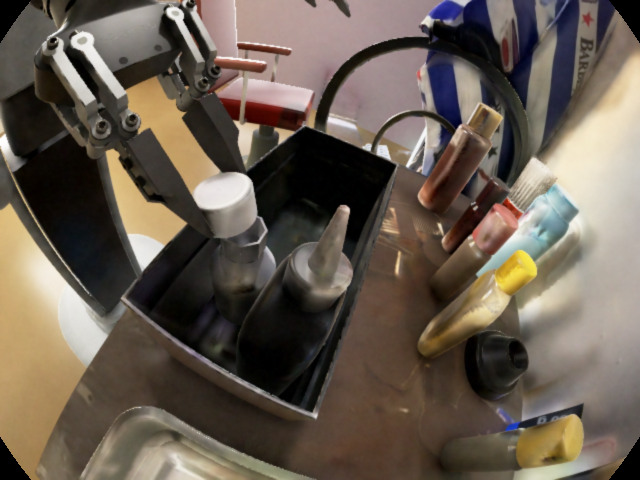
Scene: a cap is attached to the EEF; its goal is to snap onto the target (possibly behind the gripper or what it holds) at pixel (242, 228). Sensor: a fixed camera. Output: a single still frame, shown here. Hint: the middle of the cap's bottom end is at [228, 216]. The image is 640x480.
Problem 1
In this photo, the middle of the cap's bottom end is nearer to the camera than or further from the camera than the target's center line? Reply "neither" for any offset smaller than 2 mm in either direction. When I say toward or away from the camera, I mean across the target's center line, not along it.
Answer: further
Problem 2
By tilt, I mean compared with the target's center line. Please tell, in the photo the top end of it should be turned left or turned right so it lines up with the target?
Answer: right
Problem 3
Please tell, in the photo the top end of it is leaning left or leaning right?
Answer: left
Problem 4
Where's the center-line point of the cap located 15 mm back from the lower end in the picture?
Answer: [221, 195]
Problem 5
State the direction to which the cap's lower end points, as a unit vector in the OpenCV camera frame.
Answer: [0.00, 0.66, 0.75]
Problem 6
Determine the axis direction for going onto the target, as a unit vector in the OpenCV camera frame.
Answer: [-0.23, 0.64, 0.73]
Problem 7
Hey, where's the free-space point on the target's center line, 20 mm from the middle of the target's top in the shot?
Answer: [243, 201]
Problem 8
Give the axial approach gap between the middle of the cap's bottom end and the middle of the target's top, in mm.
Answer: 6.3 mm
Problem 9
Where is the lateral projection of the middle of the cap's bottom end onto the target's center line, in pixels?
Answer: [243, 220]
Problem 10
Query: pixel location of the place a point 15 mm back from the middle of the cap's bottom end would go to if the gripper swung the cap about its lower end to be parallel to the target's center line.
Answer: [228, 195]
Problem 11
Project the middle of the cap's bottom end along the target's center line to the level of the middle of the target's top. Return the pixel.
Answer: [228, 224]
